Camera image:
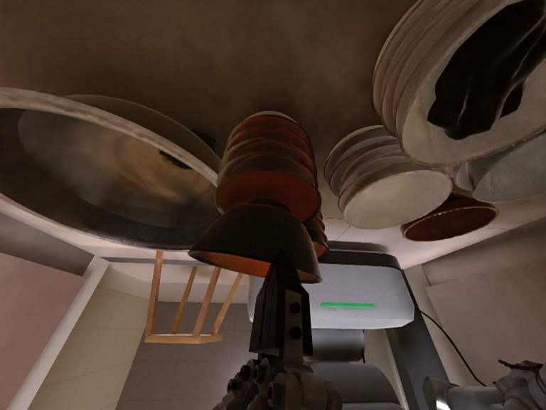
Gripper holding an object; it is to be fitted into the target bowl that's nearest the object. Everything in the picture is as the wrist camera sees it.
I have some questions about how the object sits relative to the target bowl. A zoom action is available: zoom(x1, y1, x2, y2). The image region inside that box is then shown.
zoom(200, 90, 390, 280)
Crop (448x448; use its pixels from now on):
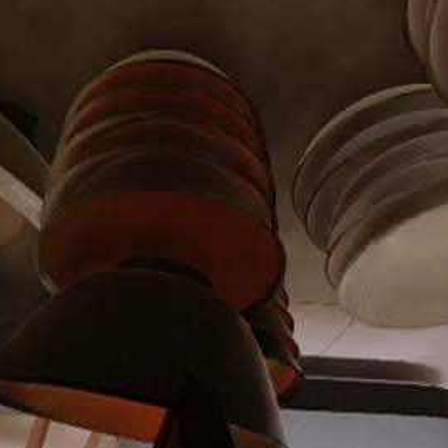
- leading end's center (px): [163, 284]
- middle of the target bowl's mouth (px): [160, 278]
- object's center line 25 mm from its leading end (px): [152, 333]
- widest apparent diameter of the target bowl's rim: 241 px
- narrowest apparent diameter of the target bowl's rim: 141 px
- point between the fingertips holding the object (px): [197, 360]
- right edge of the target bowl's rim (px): [277, 282]
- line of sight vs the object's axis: 63°
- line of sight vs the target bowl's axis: 55°
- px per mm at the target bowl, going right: 2.0
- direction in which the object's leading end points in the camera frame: [0.19, -0.85, 0.49]
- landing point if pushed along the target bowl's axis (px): [163, 272]
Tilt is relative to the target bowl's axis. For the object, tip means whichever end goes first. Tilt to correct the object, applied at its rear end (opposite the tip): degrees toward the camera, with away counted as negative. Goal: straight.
6°
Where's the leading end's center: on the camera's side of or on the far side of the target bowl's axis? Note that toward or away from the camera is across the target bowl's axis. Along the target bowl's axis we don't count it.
camera's side
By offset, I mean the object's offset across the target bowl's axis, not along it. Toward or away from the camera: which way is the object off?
Toward the camera
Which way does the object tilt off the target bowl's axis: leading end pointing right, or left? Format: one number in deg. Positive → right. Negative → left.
+10
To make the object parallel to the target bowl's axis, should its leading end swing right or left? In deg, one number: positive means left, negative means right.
+10
